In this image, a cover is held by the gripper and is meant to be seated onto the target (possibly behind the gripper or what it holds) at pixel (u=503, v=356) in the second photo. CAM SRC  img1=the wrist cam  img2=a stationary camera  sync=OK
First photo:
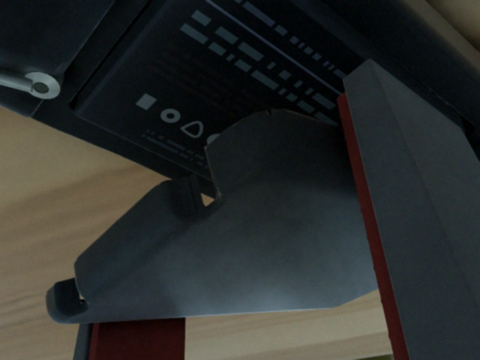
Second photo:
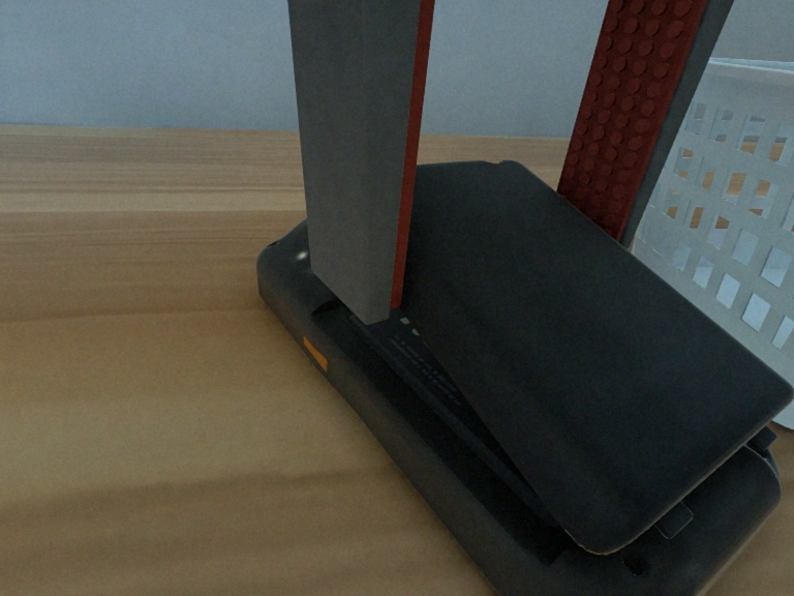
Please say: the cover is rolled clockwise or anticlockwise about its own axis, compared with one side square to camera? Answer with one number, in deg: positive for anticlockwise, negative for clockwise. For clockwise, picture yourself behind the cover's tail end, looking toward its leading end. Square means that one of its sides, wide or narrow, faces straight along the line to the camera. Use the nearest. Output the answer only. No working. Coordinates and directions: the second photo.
-24.8
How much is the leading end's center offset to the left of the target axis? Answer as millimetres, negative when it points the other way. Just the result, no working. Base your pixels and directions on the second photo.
-5.7
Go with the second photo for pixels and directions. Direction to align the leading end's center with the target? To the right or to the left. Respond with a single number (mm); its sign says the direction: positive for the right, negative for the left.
-5.7
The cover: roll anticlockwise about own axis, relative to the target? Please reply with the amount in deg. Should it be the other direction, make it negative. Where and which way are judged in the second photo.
+0.1
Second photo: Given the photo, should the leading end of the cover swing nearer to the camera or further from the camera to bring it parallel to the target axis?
Nearer
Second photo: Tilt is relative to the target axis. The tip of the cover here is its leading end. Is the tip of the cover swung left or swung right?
It's swung left.
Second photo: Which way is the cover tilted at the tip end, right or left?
Left
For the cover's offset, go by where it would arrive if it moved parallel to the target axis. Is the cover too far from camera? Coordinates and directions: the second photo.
No
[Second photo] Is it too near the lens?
Yes
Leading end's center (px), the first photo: (301, 240)
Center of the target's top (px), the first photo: (275, 125)
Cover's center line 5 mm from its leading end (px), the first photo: (309, 262)
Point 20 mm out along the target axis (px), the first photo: (279, 198)
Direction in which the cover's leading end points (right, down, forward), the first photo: [-0.26, -0.86, 0.45]
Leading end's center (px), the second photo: (542, 297)
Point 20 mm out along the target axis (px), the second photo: (517, 289)
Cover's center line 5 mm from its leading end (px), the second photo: (553, 280)
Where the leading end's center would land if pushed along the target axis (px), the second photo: (521, 384)
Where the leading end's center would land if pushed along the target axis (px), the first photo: (293, 153)
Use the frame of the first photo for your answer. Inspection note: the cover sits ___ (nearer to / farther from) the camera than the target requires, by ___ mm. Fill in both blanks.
Farther from, 10.2 mm
